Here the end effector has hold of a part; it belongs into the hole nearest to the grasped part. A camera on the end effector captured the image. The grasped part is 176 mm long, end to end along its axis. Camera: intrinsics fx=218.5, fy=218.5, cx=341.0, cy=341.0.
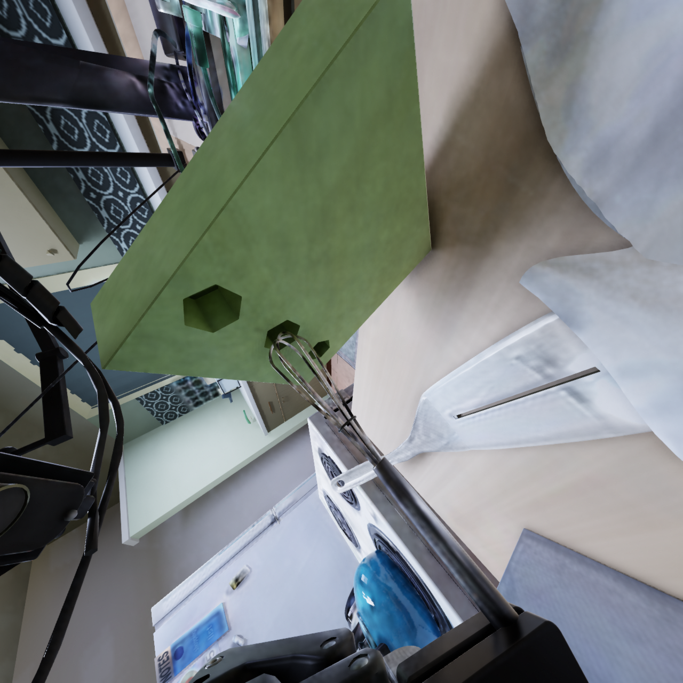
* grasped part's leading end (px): (277, 337)
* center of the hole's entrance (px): (282, 336)
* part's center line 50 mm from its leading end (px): (350, 428)
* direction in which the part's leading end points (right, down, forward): [-0.64, -0.67, 0.38]
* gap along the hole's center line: 3 mm
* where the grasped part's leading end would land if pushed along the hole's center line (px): (274, 332)
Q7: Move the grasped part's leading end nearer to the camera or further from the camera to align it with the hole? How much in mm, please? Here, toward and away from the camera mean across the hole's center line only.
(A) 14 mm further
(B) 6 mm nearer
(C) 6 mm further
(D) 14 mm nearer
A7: C
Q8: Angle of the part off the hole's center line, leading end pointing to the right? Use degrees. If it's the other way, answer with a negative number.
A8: -1
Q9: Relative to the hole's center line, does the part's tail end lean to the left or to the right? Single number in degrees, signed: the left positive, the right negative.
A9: -1
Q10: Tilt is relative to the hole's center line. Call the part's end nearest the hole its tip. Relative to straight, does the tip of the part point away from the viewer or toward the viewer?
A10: toward
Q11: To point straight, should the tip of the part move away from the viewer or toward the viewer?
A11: away
